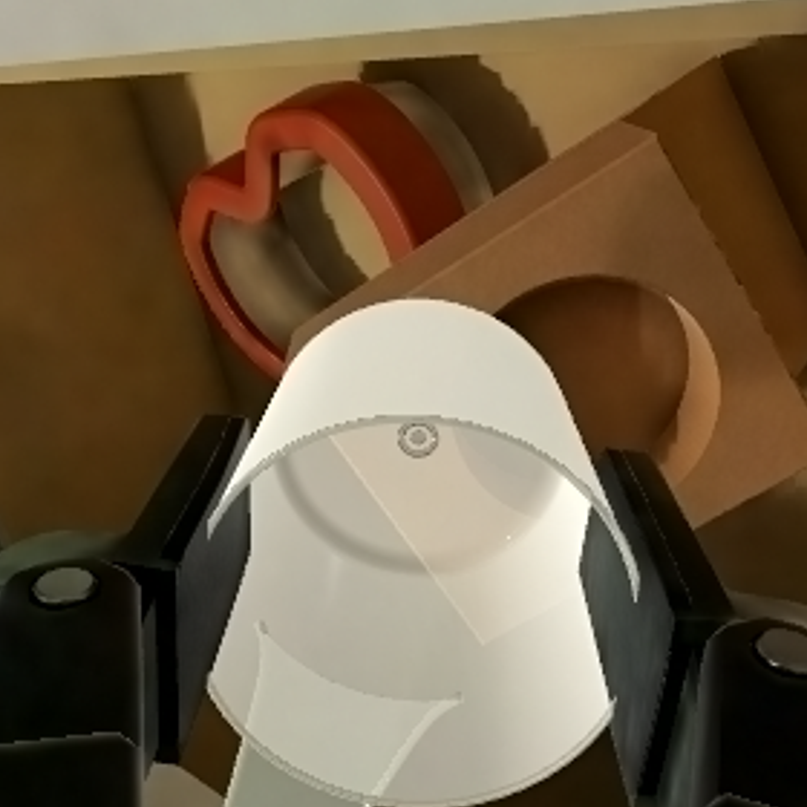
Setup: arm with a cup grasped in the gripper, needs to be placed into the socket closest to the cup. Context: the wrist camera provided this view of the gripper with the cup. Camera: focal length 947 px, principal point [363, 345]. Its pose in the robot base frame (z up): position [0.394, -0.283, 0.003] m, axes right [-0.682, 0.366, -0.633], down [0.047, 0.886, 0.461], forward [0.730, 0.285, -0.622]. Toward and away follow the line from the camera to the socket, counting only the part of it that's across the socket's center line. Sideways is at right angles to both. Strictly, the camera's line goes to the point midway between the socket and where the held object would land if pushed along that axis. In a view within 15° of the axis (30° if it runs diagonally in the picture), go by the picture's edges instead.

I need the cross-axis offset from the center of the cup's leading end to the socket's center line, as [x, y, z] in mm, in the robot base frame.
[-19.9, 15.1, -18.0]
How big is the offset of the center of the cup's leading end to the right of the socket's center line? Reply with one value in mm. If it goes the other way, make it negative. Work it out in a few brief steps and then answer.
Leading end at [418, 436], socket at [584, 405]
Gap along the axis ≈ 23.9 mm
Pushed straight in, it lands at [412, 382]
Its miss has a component of 155.3 px left
Scale that way ≈ 5.72 px/mm
Offset = 155.3 / 5.72 = 27.2 mm
=> -27.2
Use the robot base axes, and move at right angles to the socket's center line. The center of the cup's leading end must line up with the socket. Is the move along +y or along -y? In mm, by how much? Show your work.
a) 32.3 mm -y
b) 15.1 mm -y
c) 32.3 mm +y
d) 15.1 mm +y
Move right ≈ 27.1 mm, along [-0.74, 0.02, -0.67]
Move to the far side ≈ 14.6 mm, along [0.01, 1.00, 0.01]
y: 27.1 × 0.02 + 14.6 × 1.0 = 15.1 mm
=> d
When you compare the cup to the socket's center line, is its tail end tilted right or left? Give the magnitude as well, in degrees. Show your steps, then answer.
Leading end at [418, 436]
30 mm back along its center line: [414, 536]
If it were straight, that would be at [429, 535]
The difference has a component of 13.8 px left
At about 8.18 px/mm, that's 13.8 / 8.18 = 1.7 mm
Its tail end leans asin(1.7 / 30) = 3° that way, so its leading end points right
=> 3° left
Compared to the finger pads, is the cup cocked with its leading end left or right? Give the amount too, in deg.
0°
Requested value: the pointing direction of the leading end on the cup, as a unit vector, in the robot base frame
[0.63, 0.02, -0.78]
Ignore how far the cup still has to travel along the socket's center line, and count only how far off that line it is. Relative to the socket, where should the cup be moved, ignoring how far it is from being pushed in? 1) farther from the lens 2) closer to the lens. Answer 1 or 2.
1
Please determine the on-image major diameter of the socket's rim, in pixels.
272
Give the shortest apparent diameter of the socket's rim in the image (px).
245
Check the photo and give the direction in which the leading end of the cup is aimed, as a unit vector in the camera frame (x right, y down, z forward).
[0.07, -0.31, 0.95]
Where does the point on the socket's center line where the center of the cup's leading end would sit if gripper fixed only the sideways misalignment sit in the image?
[617, 463]
